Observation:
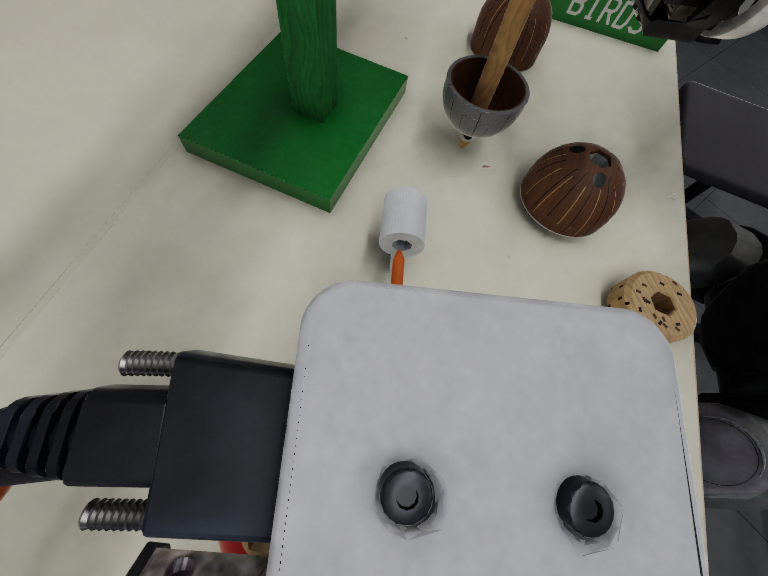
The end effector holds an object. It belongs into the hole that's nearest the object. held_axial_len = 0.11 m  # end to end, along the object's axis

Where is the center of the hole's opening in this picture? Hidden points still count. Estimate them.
(401, 245)
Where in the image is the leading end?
(399, 251)
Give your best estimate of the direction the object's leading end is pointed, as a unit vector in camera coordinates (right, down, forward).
[0.09, -0.91, 0.40]
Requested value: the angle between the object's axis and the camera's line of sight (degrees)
60°
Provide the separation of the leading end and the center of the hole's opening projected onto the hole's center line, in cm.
0.80 cm
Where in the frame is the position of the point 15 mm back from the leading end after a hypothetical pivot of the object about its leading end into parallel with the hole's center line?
(397, 274)
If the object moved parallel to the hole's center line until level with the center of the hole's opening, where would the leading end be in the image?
(400, 239)
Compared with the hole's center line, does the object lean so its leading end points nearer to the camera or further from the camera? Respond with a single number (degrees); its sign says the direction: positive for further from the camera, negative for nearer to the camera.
0
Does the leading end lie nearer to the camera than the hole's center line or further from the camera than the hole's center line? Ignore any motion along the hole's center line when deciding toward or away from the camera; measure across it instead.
Nearer
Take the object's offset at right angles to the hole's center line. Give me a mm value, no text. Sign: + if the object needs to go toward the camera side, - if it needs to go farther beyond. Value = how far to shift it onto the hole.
-6.9
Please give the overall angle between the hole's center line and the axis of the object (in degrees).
0°
